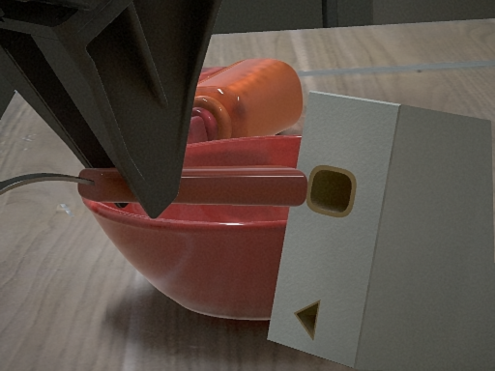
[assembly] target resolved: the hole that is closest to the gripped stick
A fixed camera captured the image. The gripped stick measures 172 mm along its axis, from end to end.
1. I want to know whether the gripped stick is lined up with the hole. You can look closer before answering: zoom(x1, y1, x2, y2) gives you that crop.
zoom(130, 10, 370, 250)
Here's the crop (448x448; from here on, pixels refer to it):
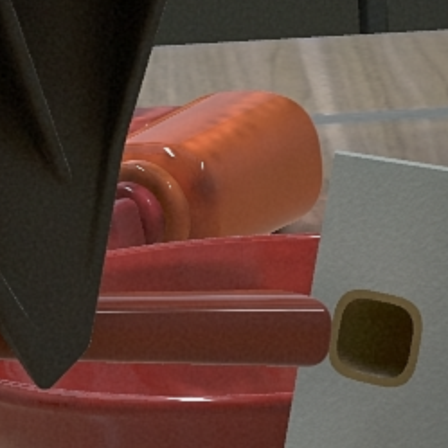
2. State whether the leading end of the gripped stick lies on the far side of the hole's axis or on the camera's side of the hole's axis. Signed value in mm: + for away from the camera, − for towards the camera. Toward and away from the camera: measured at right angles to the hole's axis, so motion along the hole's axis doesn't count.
1.6
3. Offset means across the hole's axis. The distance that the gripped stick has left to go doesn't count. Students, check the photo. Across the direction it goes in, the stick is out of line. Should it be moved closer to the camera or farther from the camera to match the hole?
Closer
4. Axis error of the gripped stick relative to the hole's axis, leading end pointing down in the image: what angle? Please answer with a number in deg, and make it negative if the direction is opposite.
-6.2
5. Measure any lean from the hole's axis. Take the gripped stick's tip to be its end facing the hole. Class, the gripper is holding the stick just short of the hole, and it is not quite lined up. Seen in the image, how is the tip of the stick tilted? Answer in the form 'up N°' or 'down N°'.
up 6.2°
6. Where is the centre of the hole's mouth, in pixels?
(374, 338)
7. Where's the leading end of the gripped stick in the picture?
(306, 328)
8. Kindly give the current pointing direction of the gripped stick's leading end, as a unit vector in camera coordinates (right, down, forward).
[0.78, -0.01, 0.63]
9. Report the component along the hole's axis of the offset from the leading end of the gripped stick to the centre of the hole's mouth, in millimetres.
15.9 mm
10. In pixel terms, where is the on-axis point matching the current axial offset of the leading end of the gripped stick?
(311, 329)
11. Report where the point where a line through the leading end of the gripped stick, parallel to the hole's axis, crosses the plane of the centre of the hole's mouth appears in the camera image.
(369, 336)
